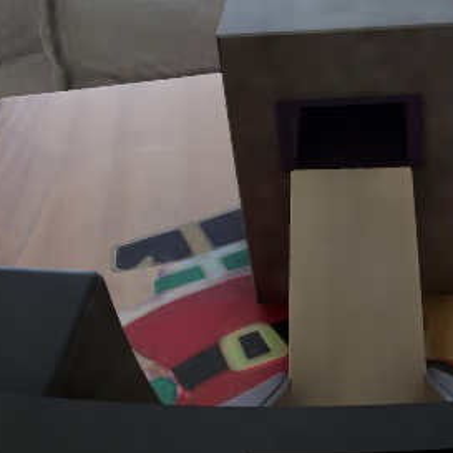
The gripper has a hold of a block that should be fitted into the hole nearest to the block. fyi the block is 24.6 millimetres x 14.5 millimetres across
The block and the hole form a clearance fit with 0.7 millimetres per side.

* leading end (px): [351, 184]
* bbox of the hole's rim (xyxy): [289, 101, 409, 166]
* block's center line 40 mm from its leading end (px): [356, 366]
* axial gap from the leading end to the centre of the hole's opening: 15.6 mm
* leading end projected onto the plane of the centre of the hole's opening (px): [350, 143]

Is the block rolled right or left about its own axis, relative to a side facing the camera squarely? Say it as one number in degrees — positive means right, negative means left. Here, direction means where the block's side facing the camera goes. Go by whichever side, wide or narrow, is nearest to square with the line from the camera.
1

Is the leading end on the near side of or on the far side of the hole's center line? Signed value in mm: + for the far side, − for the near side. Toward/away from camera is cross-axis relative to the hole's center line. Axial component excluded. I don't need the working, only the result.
2.3

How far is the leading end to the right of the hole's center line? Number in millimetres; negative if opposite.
0.1

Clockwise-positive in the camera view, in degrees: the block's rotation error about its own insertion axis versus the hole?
2°

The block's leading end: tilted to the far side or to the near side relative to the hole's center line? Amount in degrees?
near side, 24°

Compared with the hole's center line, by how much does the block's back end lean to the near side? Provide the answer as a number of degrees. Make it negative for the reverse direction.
-24
